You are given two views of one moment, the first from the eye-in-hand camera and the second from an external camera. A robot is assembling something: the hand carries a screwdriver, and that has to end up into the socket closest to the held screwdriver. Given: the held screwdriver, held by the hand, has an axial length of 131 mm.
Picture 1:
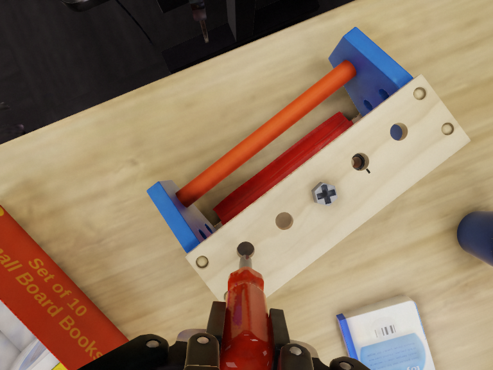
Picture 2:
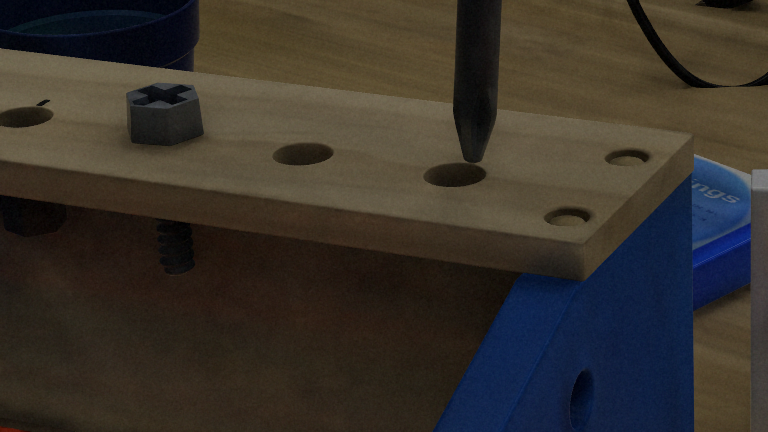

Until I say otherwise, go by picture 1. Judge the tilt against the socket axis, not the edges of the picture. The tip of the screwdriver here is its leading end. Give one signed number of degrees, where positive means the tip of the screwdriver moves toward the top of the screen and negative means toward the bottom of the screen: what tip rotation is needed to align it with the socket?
-4.9
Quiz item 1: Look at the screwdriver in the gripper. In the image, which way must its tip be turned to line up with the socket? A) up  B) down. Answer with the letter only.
B
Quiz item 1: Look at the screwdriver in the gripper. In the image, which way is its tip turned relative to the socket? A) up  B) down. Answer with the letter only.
A
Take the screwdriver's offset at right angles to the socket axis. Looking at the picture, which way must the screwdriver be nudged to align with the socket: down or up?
Up
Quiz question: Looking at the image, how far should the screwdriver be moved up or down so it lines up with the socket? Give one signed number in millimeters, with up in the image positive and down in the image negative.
+4.8 mm
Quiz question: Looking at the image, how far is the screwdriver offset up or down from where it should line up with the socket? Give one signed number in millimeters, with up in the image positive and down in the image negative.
-4.8 mm
